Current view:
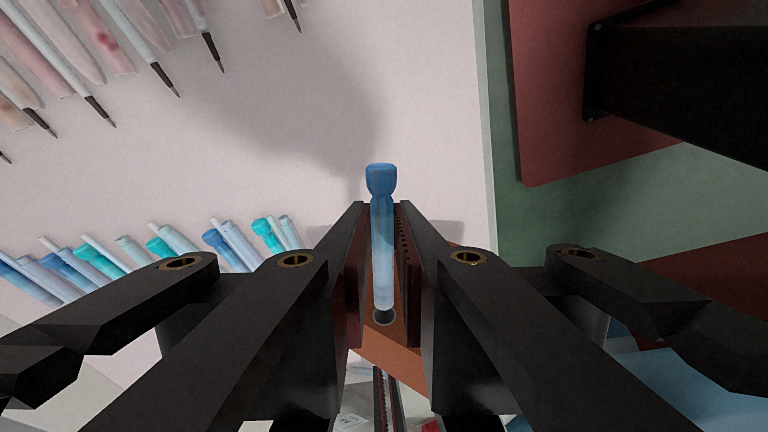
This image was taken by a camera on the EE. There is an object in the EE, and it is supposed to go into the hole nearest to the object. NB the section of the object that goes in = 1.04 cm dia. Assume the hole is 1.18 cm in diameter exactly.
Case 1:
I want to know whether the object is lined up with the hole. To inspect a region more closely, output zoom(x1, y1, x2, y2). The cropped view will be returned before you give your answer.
zoom(300, 240, 430, 370)
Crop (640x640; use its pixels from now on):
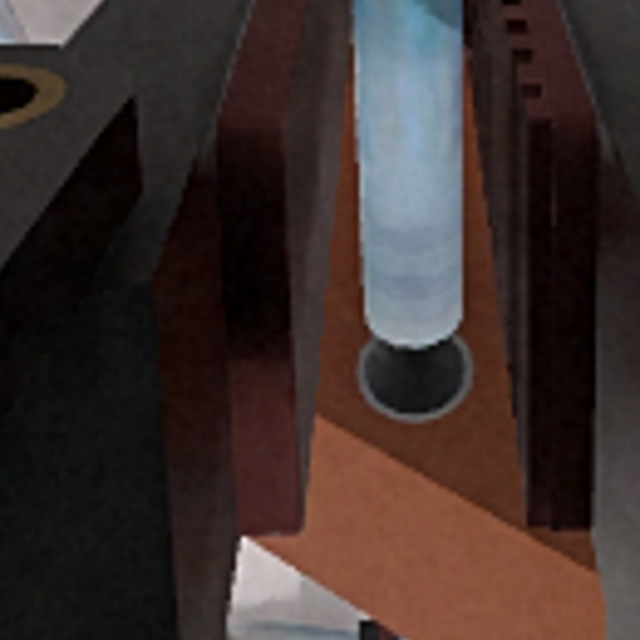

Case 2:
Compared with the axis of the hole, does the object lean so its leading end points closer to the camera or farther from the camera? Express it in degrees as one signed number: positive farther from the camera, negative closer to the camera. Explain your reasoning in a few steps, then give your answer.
If it were straight, the object would be seen about 37° from end-on
It's seen about 48° from end-on
Its back end leans 48 - 37 = 11° farther from the camera, so its leading end points closer to the camera
So: -11

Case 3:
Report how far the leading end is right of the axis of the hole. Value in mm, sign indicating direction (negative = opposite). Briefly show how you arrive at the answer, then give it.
Leading end at [413, 312], hole at [414, 369]
Gap along the axis ≈ 14.0 mm
Pushed straight in, it lands at [415, 388]
Its miss has a component of 0.2 px right
Scale that way ≈ 8.6 px/mm
Offset = 0.2 / 8.6 = 0.0 mm
So: 0.0

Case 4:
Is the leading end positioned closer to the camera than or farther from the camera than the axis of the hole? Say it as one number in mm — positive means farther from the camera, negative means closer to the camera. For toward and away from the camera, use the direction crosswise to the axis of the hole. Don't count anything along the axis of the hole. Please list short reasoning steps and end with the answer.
Leading end at [413, 312], hole at [414, 369]
Gap along the axis ≈ 14.0 mm
Pushed straight in, it lands at [415, 388]
Its miss has a component of 19.5 px closer to the camera
Scale that way ≈ 7.6 px/mm
Offset = 19.5 / 7.6 = 2.6 mm
So: -2.6
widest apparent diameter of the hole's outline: 101 px
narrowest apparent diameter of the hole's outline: 88 px
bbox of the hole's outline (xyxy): [365, 326, 465, 414]
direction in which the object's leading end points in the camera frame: [0.02, 0.91, 0.40]
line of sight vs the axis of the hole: 35°
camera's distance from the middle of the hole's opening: 16.4 cm
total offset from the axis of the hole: 2.6 mm
